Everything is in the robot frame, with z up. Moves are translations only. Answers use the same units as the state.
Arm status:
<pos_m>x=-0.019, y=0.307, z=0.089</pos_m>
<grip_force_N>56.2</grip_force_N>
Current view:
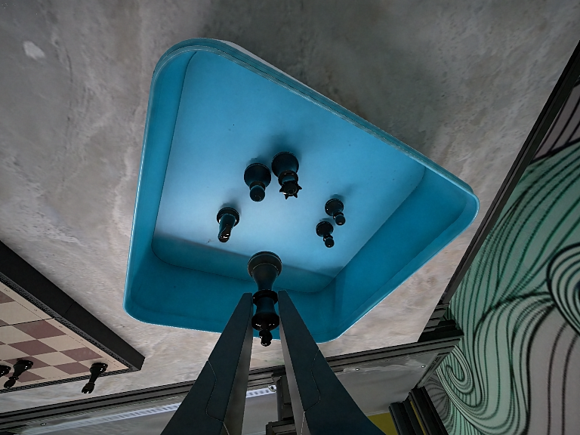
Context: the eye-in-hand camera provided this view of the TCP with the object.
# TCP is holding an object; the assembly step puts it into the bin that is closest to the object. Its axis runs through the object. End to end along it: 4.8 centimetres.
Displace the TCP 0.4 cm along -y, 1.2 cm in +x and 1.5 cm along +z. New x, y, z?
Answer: x=-0.007, y=0.303, z=0.104
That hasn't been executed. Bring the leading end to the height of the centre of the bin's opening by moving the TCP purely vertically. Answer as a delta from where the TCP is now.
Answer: x=0.000, y=0.000, z=-0.004
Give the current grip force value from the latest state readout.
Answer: 56.2 N
